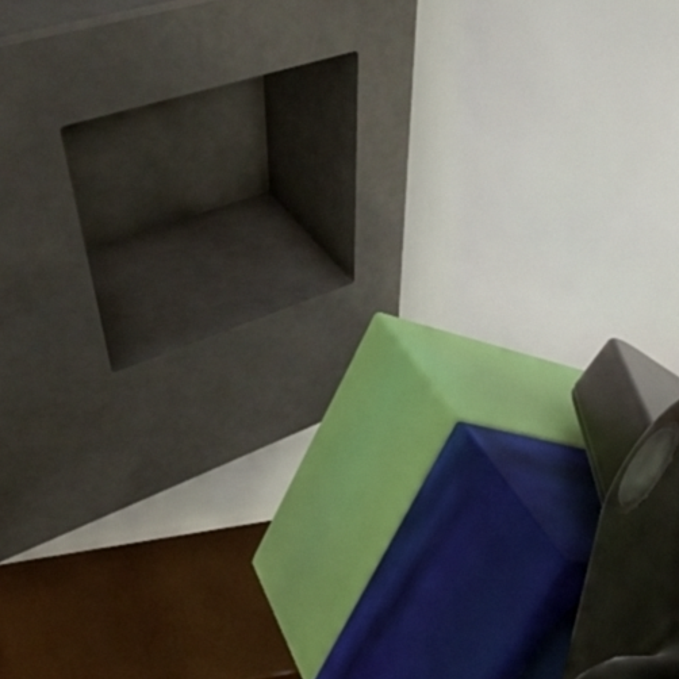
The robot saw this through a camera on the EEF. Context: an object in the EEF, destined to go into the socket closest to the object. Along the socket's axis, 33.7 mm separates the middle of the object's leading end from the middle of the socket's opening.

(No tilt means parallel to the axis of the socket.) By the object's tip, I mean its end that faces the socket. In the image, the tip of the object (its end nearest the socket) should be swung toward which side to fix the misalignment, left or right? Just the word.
left
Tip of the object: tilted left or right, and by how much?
Right by 5°
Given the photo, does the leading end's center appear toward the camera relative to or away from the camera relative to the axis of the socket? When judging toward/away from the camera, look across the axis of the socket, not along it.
Away
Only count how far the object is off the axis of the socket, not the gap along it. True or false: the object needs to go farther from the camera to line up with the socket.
False
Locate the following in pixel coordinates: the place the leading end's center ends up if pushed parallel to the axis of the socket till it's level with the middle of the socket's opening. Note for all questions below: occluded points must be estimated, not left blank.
(283, 290)
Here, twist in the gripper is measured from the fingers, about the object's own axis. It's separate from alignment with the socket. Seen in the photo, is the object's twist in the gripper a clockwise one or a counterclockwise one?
It's a counterclockwise twist.
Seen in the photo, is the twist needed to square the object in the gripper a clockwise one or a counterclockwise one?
It's a clockwise twist.
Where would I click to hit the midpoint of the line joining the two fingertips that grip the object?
(534, 593)
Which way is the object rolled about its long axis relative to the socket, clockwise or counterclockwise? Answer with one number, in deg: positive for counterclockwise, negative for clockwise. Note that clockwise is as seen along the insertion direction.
-31
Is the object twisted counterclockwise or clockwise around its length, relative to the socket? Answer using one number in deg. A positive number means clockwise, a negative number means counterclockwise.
+31
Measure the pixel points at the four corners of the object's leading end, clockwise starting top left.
(374, 309), (607, 376), (481, 586), (249, 561)
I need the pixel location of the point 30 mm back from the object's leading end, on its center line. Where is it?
(563, 654)
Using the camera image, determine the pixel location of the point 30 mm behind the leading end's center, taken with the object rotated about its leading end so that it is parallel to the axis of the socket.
(608, 666)
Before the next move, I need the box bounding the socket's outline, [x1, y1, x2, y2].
[59, 50, 358, 373]
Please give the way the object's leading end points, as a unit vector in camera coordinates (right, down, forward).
[-0.44, -0.56, 0.70]
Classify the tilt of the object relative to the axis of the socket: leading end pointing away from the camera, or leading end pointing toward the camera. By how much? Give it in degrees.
Away, 16°
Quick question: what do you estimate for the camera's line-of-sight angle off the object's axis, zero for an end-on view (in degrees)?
45°
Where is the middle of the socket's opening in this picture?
(230, 217)
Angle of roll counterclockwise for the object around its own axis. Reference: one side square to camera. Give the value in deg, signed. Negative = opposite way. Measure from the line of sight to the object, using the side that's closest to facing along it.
+35
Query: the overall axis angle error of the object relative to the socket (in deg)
16°
